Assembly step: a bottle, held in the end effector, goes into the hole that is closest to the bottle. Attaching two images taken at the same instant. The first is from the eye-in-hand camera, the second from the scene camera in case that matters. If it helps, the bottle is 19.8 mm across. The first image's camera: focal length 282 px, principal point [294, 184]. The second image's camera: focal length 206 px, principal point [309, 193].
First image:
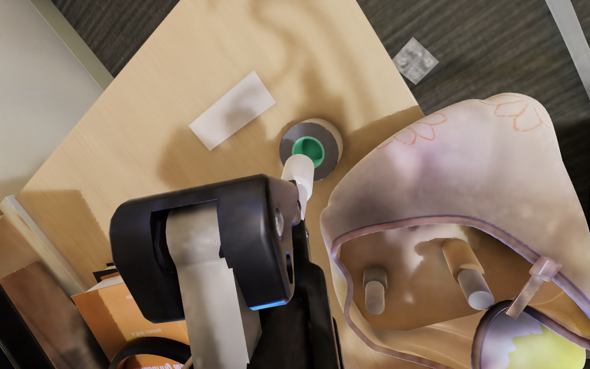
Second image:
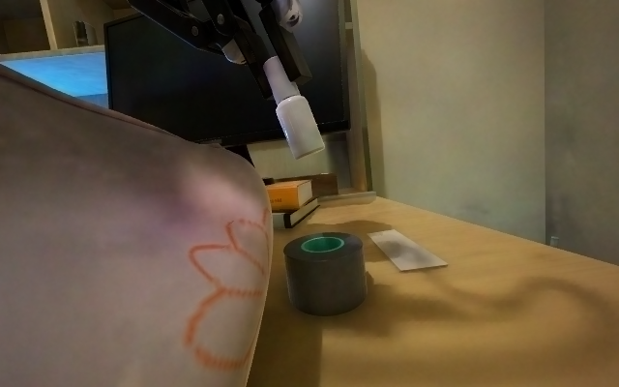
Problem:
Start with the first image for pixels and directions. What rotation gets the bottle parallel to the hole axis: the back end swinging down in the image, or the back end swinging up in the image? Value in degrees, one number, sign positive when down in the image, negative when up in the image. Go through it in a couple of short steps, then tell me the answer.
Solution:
Leading end at [299, 166]
20 mm back along its center line: [296, 181]
If it were straight, that would be at [291, 175]
The difference has a component of 6.5 px down in the image
At about 1.55 px/mm, that's 6.5 / 1.55 = 4.2 mm
Its back end leans asin(4.2 / 20) = 12° that way, so its leading end points up in the image
=> -12

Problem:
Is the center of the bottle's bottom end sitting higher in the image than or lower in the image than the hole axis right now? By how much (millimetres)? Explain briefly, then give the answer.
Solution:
Leading end at [299, 166], hole at [307, 153]
Gap along the axis ≈ 60.1 mm
Pushed straight in, it lands at [317, 149]
Its miss has a component of 4.3 px up in the image
Scale that way ≈ 1.12 px/mm
Offset = 4.3 / 1.12 = 3.8 mm
=> higher, 3.8 mm
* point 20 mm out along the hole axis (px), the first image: [302, 158]
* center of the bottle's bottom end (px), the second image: [310, 154]
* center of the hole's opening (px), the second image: [322, 243]
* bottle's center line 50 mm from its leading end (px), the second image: [278, 74]
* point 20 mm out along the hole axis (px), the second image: [319, 215]
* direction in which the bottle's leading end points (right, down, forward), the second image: [0.38, 0.92, 0.11]
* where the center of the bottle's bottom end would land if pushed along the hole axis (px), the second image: [321, 248]

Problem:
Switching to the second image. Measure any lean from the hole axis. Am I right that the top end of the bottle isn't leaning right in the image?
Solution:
Yes

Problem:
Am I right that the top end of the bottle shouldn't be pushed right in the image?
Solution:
No
